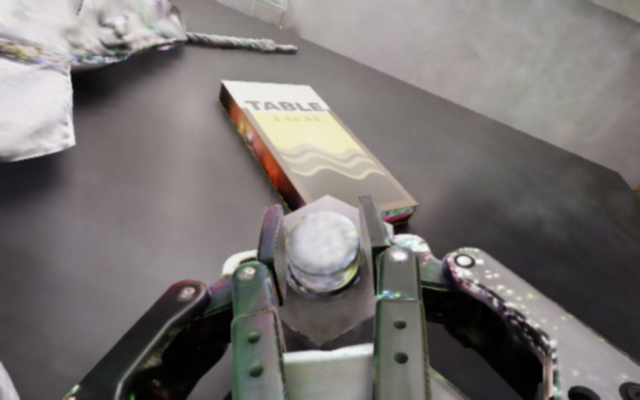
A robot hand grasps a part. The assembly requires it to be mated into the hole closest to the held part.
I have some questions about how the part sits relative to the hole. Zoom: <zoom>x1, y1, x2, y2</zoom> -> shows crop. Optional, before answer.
<zoom>270, 170, 440, 340</zoom>
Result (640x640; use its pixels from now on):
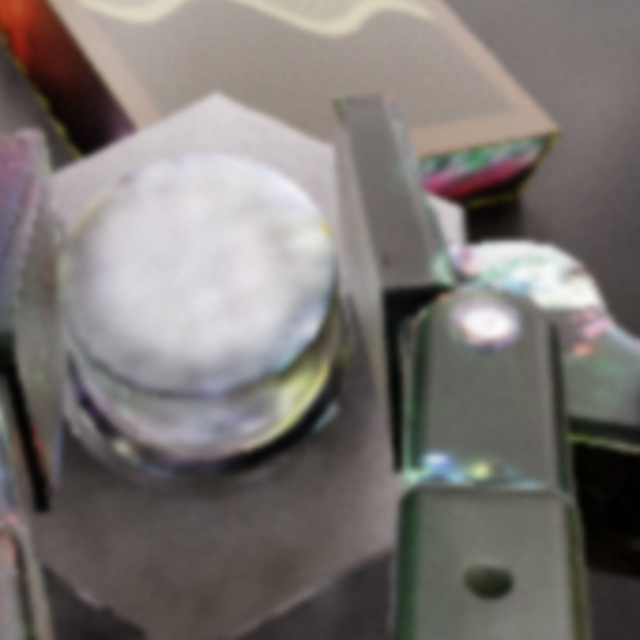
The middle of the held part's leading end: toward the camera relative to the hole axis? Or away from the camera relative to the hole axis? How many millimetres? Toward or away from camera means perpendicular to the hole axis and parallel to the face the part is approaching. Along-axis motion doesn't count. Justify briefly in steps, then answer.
Leading end at [208, 348], hole at [201, 344]
Gap along the axis ≈ 2.9 mm
Pushed straight in, it lands at [211, 359]
Its miss has a component of 16.7 px toward the camera
Scale that way ≈ 7.95 px/mm
Offset = 16.7 / 7.95 = 2.1 mm
Final answer: toward, 2.1 mm
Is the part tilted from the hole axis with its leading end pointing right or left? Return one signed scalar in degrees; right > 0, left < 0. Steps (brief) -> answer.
Leading end at [208, 348]
10 mm back along its center line: [200, 305]
If it were straight, that would be at [198, 310]
The difference has a component of 3.7 px right
At about 9.26 px/mm, that's 3.7 / 9.26 = 0.4 mm
Its tail end leans asin(0.4 / 10) = 2° that way, so its leading end points left
Final answer: -2
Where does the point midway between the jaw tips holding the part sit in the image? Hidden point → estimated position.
[199, 184]
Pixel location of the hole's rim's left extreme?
[54, 386]
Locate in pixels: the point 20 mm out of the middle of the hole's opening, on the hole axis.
[179, 265]
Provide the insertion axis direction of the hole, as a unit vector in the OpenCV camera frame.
[0.12, 0.55, 0.83]
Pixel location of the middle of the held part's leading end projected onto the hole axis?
[198, 334]
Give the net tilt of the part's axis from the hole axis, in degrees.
4°
